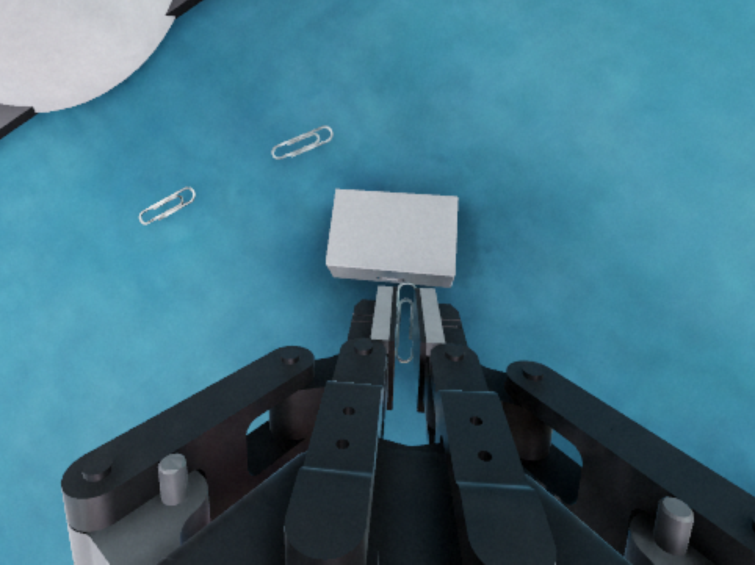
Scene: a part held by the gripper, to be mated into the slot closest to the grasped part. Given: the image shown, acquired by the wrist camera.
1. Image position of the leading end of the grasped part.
(407, 281)
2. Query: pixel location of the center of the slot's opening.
(390, 279)
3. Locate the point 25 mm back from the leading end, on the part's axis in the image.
(403, 353)
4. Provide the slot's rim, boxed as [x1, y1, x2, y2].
[377, 277, 403, 281]
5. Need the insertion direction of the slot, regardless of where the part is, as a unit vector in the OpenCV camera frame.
[0.12, -0.92, 0.38]
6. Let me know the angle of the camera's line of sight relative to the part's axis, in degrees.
80°
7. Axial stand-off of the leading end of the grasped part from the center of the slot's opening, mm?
1.4 mm
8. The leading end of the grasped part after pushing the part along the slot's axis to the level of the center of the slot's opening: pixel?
(408, 277)
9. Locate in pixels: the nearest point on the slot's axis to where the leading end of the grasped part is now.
(390, 282)
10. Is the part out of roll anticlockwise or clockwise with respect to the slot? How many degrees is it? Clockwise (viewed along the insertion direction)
Unclear from this view: probably between 25° clockwise and 11° anticlockwise. I'd look again from closer, or from another side.
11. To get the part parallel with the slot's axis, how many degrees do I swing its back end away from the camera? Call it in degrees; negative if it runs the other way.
-3
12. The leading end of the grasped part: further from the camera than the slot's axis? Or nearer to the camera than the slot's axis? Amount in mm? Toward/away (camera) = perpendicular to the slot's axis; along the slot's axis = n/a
Unclear from this view: probably between 14.0 mm nearer and 3.0 mm nearer. A closer look or another angle would help.
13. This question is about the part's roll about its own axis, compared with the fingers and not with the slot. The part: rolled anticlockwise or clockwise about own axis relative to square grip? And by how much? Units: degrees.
Can't tell exactly from this view: somewhere between 29° clockwise and 6° anticlockwise. I'd look again from closer, or from another side.
